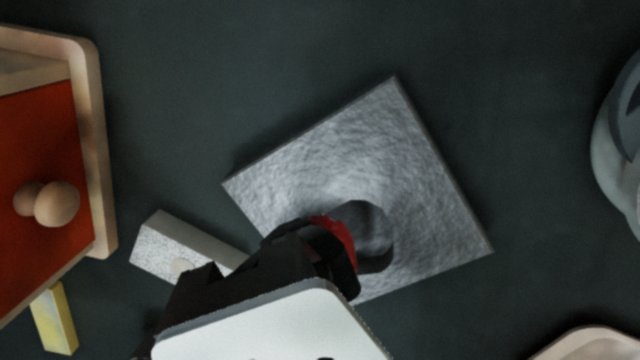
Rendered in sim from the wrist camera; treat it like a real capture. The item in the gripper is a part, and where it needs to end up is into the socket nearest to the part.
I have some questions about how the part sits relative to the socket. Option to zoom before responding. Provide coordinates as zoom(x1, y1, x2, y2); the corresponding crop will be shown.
zoom(230, 80, 480, 330)
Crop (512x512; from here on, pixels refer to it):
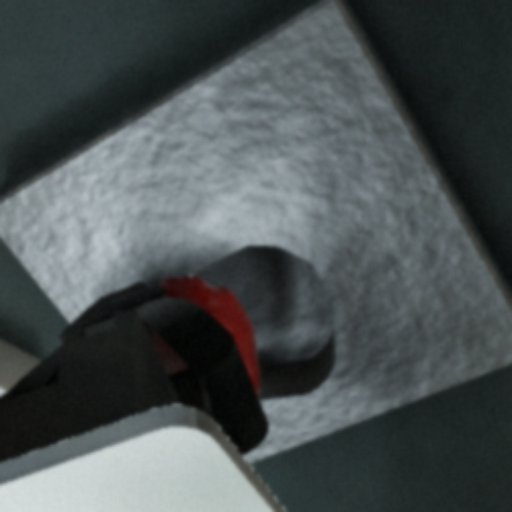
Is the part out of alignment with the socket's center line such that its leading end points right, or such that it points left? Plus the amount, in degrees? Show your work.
Leading end at [169, 357]
10 mm back along its center line: [168, 380]
If it were straight, that would be at [163, 380]
The difference has a component of 4.8 px right
At about 3.72 px/mm, that's 4.8 / 3.72 = 1.3 mm
Its back end leans asin(1.3 / 10) = 7° that way, so its leading end points left
=> left, 7 degrees
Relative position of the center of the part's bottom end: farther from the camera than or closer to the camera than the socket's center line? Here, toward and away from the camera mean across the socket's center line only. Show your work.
Leading end at [169, 357], socket at [244, 329]
Gap along the axis ≈ 9.8 mm
Pushed straight in, it lands at [175, 337]
Its miss has a component of 23.0 px farther from the camera
Scale that way ≈ 2.84 px/mm
Offset = 23.0 / 2.84 = 8.1 mm
=> farther
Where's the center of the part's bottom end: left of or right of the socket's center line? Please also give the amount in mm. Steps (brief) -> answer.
Leading end at [169, 357], socket at [244, 329]
Gap along the axis ≈ 9.8 mm
Pushed straight in, it lands at [175, 337]
Its miss has a component of 66.1 px left
Scale that way ≈ 3.47 px/mm
Offset = 66.1 / 3.47 = 19.0 mm
=> left, 19.0 mm
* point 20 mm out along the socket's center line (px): [238, 372]
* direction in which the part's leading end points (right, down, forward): [0.02, -0.44, 0.90]
